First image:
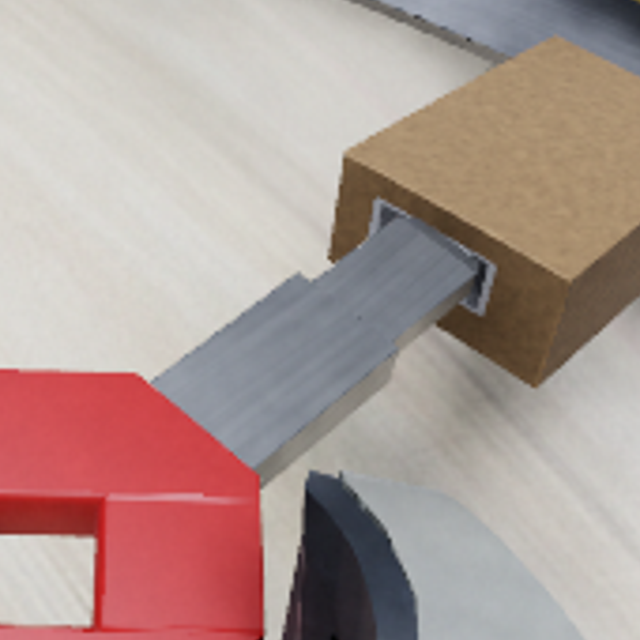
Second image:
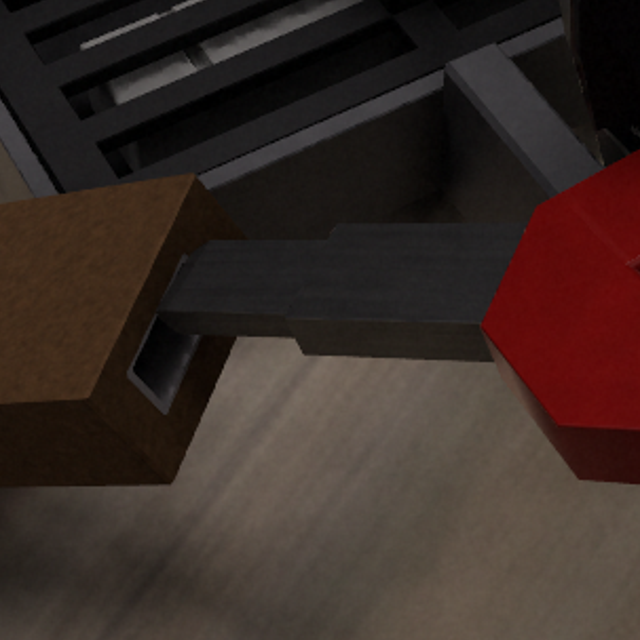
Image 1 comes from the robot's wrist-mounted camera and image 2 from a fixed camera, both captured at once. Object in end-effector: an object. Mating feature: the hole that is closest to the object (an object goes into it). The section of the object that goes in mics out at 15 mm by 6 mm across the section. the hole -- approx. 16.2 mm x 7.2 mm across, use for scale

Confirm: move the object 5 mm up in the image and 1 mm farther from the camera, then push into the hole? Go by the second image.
Not yet. That move goes the wrong way. Tilt the object's tail end 6° up in the image and 4° closer to the camera, pivoting on its leading end. Turn it 7° counterclockwise, as seen from its tail end. Shift the object 5 mm down in the image and 1 mm farther from the camera. Then slide it straight in.
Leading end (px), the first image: [448, 243]
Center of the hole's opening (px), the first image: [429, 255]
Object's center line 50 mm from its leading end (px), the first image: [150, 479]
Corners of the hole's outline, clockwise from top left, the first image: [381, 202], [488, 264], [476, 310], [373, 248]
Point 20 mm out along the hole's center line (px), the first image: [331, 324]
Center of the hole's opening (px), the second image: [175, 333]
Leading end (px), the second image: [175, 286]
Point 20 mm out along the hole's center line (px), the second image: [311, 321]
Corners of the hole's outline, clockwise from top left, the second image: [183, 261], [215, 298], [166, 406], [131, 370]
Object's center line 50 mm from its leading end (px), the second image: [577, 292]
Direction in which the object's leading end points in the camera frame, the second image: [-0.84, -0.04, 0.54]
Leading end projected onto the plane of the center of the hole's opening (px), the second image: [162, 287]
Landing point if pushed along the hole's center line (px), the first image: [456, 237]
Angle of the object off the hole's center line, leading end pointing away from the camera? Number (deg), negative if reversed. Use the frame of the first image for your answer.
-7
